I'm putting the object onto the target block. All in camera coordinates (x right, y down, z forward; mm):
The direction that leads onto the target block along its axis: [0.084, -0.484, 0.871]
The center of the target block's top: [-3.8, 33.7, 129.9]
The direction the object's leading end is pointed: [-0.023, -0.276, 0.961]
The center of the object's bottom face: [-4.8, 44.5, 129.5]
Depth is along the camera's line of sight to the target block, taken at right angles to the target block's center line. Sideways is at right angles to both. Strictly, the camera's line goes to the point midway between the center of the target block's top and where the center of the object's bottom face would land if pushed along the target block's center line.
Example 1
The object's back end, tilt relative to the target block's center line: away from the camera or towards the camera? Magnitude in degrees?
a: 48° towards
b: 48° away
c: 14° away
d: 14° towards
d
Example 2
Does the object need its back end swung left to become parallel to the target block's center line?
yes
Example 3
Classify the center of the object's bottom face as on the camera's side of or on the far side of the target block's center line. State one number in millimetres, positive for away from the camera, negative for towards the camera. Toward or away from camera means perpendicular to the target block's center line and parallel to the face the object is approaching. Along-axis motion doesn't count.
+9.2
